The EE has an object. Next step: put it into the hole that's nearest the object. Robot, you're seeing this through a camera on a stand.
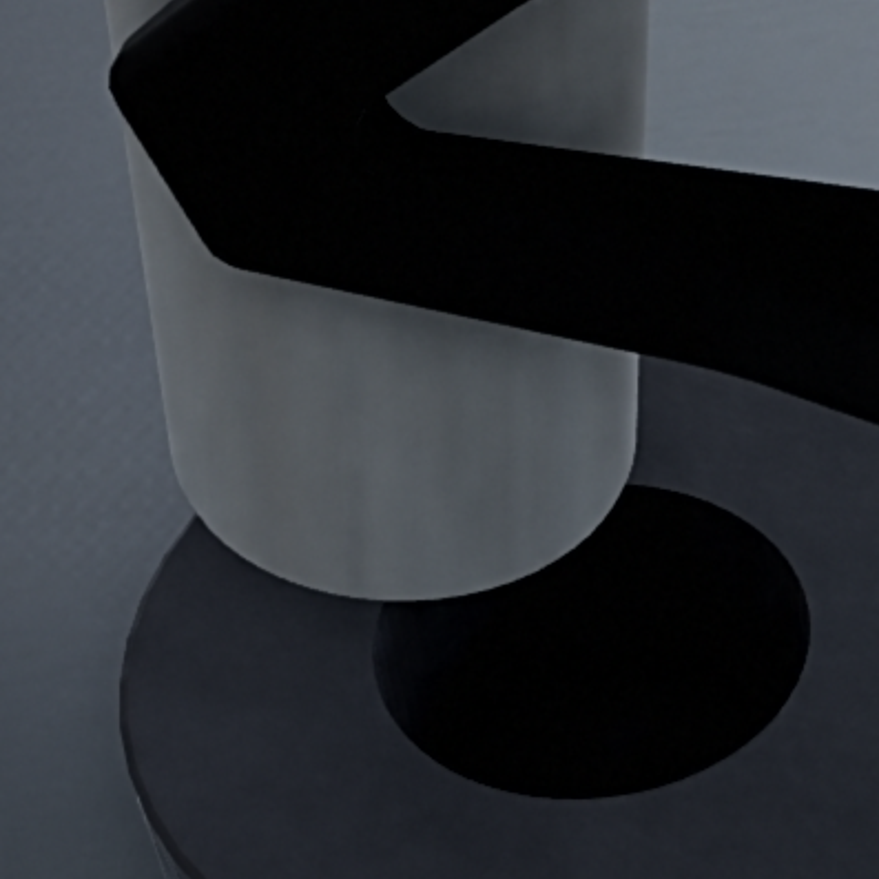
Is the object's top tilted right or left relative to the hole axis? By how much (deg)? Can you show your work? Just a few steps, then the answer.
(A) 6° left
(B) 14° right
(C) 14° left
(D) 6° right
Lower end at (406, 445)
10 mm back along its center line: (400, 342)
If it were straight, that would be at (386, 341)
The difference has a component of 14.3 px right
At about 14.05 px/mm, that's 14.3 / 14.05 = 1.0 mm
Its top leans asin(1.0 / 10) = 6° that way, so its lower end points left
=> D
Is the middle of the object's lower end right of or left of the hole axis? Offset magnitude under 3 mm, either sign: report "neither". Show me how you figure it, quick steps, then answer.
Lower end at (406, 445), hole at (591, 633)
Gap along the axis ≈ 19.2 mm
Pushed straight in, it lands at (441, 625)
Its miss has a component of 147.3 px left
Scale that way ≈ 12.55 px/mm
Offset = 147.3 / 12.55 = 11.7 mm
=> Left
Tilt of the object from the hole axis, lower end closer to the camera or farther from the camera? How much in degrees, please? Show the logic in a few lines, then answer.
Lower end at (406, 445)
10 mm back along its center line: (400, 342)
If it were straight, that would be at (386, 341)
The difference has a component of 2.1 px closer to the camera
At about 8.9 px/mm, that's 2.1 / 8.9 = 0.2 mm
Its top leans asin(0.2 / 10) = 1° that way, so its lower end points farther from the camera
=> Farther, 1°
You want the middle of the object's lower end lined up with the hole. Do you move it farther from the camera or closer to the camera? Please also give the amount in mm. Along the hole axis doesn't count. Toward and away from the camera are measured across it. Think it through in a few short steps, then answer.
Lower end at (406, 445), hole at (591, 633)
Gap along the axis ≈ 19.2 mm
Pushed straight in, it lands at (441, 625)
Its miss has a component of 29.8 px farther from the camera
Scale that way ≈ 8.88 px/mm
Offset = 29.8 / 8.88 = 3.4 mm
=> Closer, 3.4 mm
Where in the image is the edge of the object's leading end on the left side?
(172, 461)
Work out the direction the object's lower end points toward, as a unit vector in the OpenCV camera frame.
[-0.09, 0.64, 0.76]
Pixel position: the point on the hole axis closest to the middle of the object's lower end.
(568, 453)
